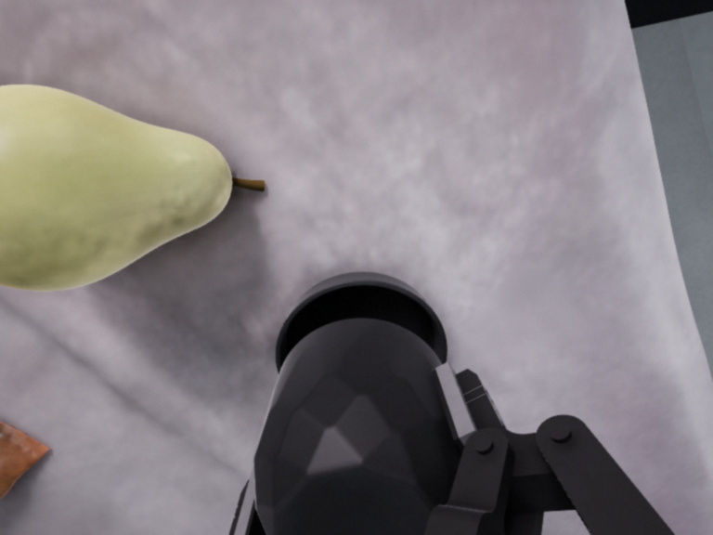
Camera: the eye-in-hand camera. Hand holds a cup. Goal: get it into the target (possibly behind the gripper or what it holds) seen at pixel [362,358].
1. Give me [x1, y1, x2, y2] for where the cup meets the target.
[210, 155, 590, 535]
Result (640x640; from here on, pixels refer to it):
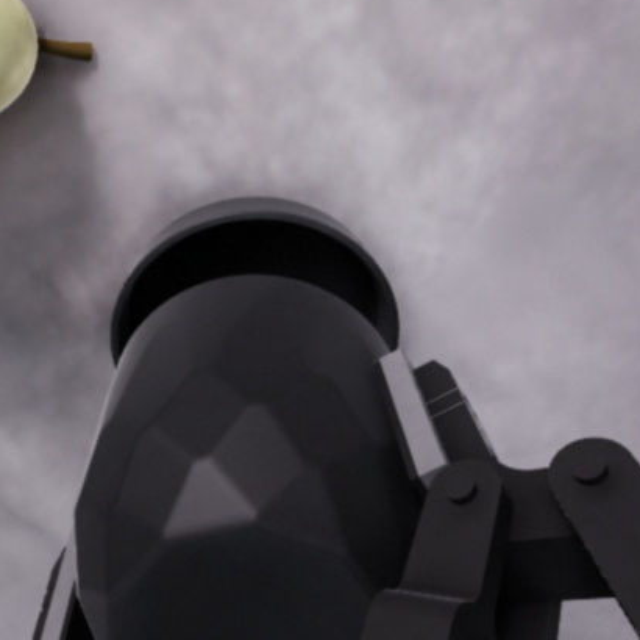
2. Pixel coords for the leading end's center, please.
(256, 409)
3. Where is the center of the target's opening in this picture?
(256, 343)
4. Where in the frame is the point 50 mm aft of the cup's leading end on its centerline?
(251, 561)
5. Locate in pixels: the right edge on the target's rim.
(392, 331)
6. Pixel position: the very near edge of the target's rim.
(245, 219)
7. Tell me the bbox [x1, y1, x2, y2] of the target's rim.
[119, 221, 391, 447]
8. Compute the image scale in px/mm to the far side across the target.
2.9
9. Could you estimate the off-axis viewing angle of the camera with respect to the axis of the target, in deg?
36.1 deg
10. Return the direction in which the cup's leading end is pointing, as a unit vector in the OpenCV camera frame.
[0.03, -0.27, 0.96]
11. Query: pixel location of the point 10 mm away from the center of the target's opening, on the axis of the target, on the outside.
(258, 365)
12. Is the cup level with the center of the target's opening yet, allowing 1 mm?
No
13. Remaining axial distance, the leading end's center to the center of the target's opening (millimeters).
21.9 mm
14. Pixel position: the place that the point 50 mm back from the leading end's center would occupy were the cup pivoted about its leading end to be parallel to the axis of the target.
(271, 589)
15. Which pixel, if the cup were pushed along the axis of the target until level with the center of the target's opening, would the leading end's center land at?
(252, 357)
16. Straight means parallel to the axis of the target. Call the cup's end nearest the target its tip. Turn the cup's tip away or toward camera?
toward
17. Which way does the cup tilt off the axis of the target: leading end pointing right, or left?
Right
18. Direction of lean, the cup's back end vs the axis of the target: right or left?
Left
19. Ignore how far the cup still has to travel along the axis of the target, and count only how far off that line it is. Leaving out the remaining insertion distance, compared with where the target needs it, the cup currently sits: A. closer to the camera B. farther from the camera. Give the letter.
B
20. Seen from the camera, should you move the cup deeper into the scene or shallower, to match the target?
Shallower
